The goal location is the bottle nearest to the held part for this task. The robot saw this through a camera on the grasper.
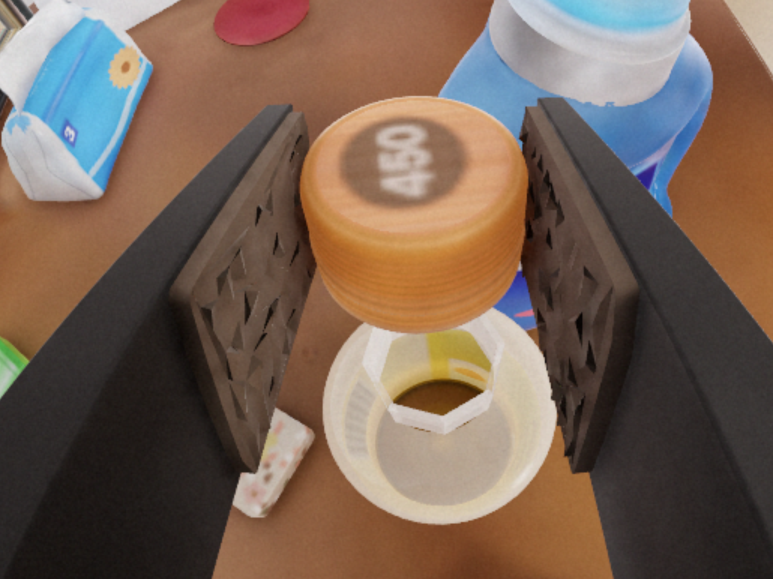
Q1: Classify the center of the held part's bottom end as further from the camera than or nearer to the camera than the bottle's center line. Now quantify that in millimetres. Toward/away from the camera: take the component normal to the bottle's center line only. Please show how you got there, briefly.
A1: Bottom at (418, 246), bottle at (433, 354)
Gap along the axis ≈ 22.4 mm
Pushed straight on, it lands at (425, 298)
Its miss has a component of 56.1 px further from the camera
Scale that way ≈ 4.96 px/mm
Offset = 56.1 / 4.96 = 11.3 mm
So: 11.3 mm further
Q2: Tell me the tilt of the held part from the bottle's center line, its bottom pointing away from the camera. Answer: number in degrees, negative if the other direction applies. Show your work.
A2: If it were straight, the held part would be seen about 27° from end-on
It's seen about 38° from end-on
Its top leans 38 - 27 = 11° further from the camera, so its bottom points nearer to the camera
So: -11
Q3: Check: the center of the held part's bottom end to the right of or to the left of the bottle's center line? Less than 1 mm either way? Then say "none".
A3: none
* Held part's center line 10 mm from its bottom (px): (415, 203)
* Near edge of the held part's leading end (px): (429, 335)
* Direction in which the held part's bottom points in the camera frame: [0.04, 0.73, 0.68]
